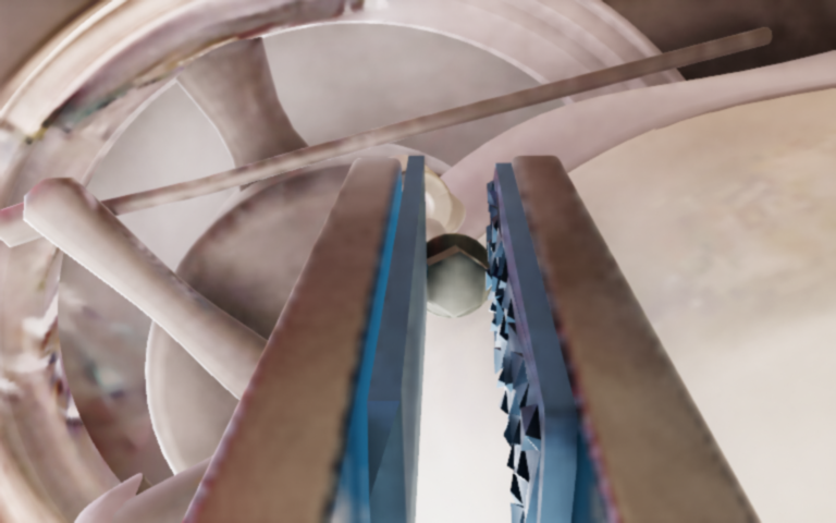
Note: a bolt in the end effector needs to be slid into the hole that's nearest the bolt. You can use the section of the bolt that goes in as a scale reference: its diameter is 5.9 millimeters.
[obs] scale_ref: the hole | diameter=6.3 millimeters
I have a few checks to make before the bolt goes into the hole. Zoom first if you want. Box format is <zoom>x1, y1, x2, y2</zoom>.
<zoom>340, 150, 490, 300</zoom>
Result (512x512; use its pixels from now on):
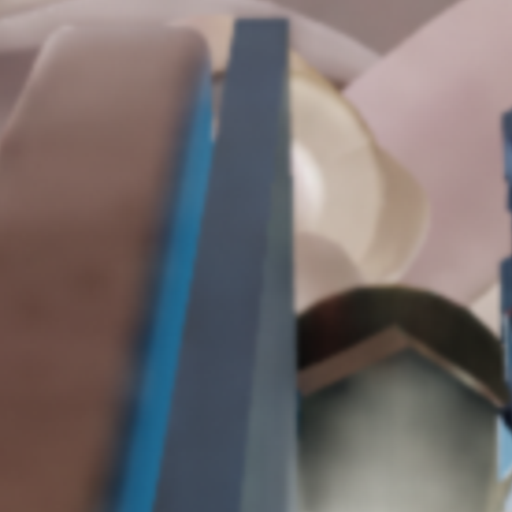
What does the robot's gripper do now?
Tilt the bolt's back end 2 deg right and 2 deg down in the image, pivoting on its leading end. Shift the bolt 1.1 mm left and 2.9 mm up in the image. Then push it straight in.
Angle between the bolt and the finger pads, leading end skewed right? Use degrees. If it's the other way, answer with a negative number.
-7
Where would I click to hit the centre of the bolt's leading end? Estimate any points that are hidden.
(302, 284)
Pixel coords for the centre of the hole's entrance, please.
(258, 195)
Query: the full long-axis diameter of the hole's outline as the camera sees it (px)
112 px
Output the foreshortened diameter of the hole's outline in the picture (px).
108 px
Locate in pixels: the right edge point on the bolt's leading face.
(357, 283)
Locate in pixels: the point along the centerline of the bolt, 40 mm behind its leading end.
(400, 464)
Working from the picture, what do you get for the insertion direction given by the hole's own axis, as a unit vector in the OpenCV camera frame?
[-0.12, -0.25, 0.96]
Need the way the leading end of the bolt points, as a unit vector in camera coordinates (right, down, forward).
[-0.08, -0.21, 0.97]
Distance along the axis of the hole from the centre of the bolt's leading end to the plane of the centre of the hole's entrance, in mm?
Unclear from nearly end-on: roughly 4 to 20 mm. A side view would help.
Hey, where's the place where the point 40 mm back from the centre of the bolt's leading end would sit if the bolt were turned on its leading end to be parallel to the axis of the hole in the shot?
(439, 506)
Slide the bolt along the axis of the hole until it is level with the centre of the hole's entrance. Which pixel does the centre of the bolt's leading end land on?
(277, 243)
